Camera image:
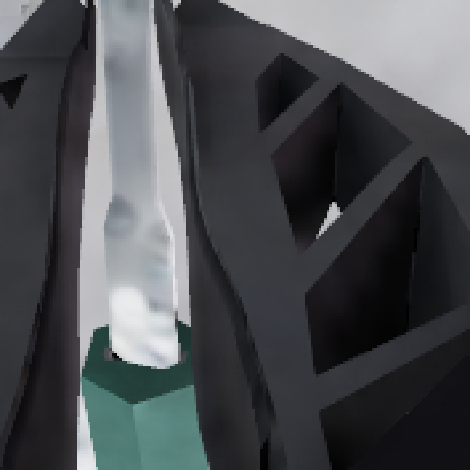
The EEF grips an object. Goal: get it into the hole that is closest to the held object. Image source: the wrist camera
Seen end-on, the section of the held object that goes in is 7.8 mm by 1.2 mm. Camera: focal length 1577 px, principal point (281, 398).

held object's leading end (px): (144, 363)
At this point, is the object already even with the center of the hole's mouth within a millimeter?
no
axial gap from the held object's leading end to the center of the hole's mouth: 3.1 mm
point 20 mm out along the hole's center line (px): (126, 225)
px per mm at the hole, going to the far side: 6.0
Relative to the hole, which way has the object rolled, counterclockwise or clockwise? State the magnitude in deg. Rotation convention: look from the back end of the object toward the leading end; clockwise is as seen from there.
clockwise, 10 deg
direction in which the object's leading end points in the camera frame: [-0.02, 0.70, 0.71]
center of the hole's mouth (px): (144, 355)
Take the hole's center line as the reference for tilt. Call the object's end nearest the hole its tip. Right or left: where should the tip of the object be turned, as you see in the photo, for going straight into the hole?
right
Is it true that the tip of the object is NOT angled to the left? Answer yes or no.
no
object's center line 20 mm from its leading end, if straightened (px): (126, 229)
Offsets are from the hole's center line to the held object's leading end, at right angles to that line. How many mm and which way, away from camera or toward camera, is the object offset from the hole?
4.4 mm toward the camera.
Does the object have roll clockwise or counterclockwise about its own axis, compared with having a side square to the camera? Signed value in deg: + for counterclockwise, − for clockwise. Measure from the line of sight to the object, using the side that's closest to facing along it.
-22
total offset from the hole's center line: 4.4 mm
